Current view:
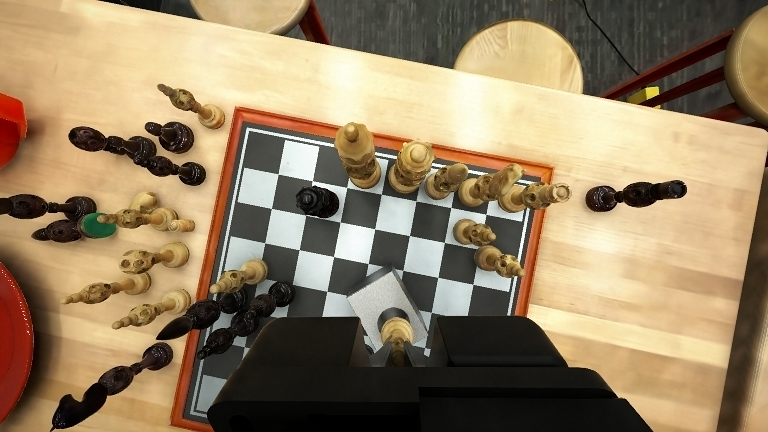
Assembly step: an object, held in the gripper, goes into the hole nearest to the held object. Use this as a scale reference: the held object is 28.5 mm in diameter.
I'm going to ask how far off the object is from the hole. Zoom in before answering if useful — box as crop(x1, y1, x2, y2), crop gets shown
crop(290, 242, 480, 432)
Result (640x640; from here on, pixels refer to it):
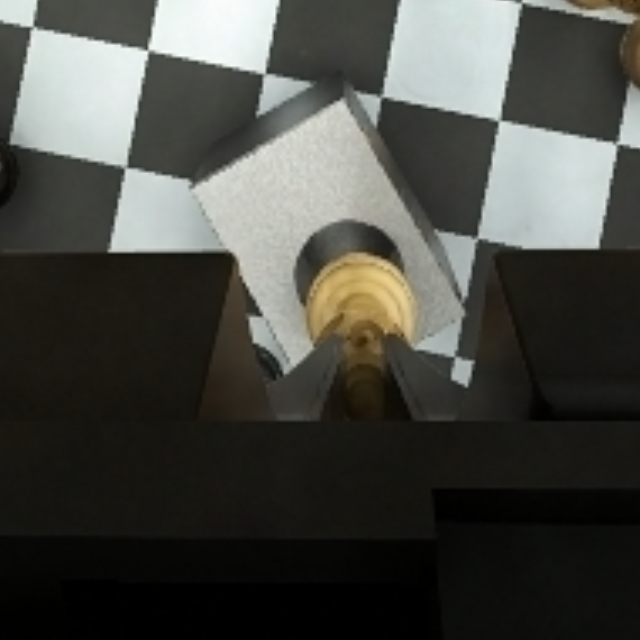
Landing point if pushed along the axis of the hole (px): (358, 291)
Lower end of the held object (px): (360, 312)
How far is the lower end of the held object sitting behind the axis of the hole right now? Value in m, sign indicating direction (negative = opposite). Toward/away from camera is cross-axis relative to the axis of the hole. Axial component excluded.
0.0041
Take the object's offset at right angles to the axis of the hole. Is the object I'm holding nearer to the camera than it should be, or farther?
It's farther than it should be.
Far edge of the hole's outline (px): (353, 333)
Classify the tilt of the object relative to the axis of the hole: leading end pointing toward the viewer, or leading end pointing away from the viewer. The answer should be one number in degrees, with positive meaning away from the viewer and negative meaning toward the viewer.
13
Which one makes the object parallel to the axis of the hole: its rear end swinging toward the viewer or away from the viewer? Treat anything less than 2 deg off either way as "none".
Away
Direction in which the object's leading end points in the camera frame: [0.04, 0.25, 0.97]
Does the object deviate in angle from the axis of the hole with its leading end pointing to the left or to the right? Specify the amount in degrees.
Right, 1 deg
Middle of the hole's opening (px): (349, 276)
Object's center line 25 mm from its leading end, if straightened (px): (364, 366)
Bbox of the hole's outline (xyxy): [294, 220, 404, 333]
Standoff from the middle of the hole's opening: 0.0119 m
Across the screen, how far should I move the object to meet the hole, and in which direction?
2.2 mm to the left
